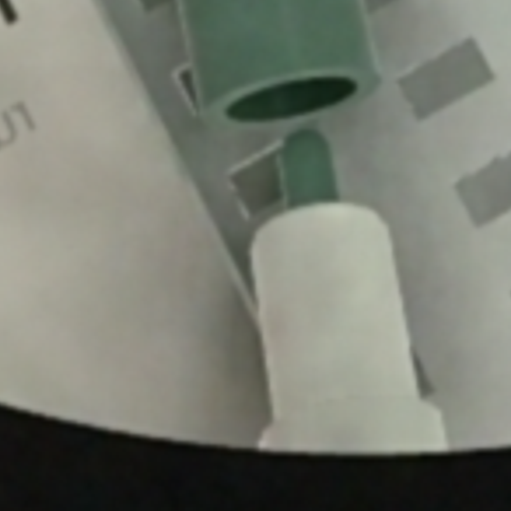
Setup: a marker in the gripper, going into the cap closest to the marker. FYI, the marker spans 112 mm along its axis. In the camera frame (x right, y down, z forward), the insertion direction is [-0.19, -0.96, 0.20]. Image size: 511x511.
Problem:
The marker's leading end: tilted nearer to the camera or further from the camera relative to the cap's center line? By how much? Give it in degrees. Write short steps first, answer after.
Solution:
If it were straight, the marker would be seen about 76° from end-on
It's seen about 60° from end-on
Its rear end leans 76 - 60 = 16° nearer to the camera, so its leading end points further from the camera
Answer: further, 16°
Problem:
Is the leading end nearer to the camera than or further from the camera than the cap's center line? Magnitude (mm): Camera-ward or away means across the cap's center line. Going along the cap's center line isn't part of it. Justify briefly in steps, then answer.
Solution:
Leading end at [302, 135], cap at [291, 99]
Gap along the axis ≈ 3.4 mm
Pushed straight in, it lands at [292, 90]
Its miss has a component of 8.3 px nearer to the camera
Scale that way ≈ 3.63 px/mm
Offset = 8.3 / 3.63 = 2.3 mm
Answer: nearer, 2.3 mm
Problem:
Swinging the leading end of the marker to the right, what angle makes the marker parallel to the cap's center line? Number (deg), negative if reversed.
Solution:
-2
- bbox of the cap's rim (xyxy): [224, 76, 358, 121]
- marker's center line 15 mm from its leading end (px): [332, 320]
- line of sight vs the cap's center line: 75°
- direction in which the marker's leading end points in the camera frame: [-0.12, -0.88, 0.46]
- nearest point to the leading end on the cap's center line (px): [300, 143]
